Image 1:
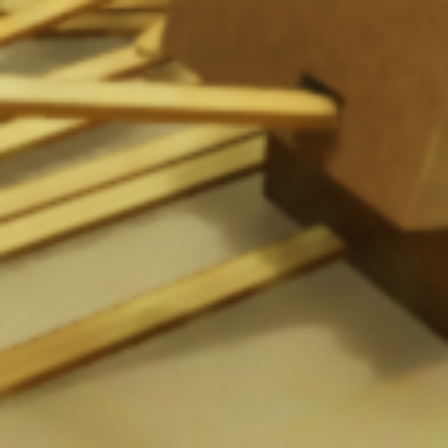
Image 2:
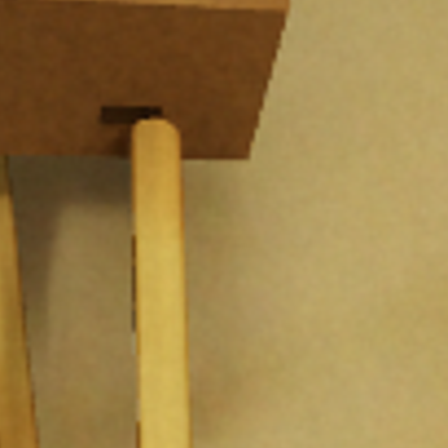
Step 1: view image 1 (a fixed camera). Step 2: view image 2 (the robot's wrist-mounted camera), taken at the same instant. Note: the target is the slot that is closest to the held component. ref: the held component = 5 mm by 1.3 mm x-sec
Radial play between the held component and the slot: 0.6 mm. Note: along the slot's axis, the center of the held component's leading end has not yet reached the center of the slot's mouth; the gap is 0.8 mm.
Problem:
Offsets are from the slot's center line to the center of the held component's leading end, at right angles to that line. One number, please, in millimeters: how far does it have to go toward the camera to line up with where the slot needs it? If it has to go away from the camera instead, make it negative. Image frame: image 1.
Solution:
-2.2 mm
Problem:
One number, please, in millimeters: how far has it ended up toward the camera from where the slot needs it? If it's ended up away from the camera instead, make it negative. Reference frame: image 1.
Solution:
+2.2 mm
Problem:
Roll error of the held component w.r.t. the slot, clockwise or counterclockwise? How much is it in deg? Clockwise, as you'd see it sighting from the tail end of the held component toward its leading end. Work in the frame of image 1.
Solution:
0 degrees
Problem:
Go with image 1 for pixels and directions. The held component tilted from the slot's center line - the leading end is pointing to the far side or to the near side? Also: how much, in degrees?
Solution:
6 degrees to the near side
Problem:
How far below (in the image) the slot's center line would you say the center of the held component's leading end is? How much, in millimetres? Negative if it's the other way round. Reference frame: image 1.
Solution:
1.1
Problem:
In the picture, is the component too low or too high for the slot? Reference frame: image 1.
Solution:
It's too low in the picture.
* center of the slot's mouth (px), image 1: [319, 97]
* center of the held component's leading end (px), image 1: [330, 110]
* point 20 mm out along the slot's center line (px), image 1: [131, 95]
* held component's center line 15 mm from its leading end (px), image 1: [179, 103]
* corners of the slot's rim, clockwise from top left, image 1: [302, 69], [346, 99], [337, 125], [294, 95]
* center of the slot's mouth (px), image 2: [129, 116]
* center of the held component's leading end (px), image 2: [154, 123]
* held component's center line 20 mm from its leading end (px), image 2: [159, 290]
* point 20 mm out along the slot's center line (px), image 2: [157, 282]
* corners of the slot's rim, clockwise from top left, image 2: [100, 104], [161, 107], [158, 126], [97, 124]
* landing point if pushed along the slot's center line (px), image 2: [153, 117]
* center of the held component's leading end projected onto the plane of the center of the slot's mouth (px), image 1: [336, 110]
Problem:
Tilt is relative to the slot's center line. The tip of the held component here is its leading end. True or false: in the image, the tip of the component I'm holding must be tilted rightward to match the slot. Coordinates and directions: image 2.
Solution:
False
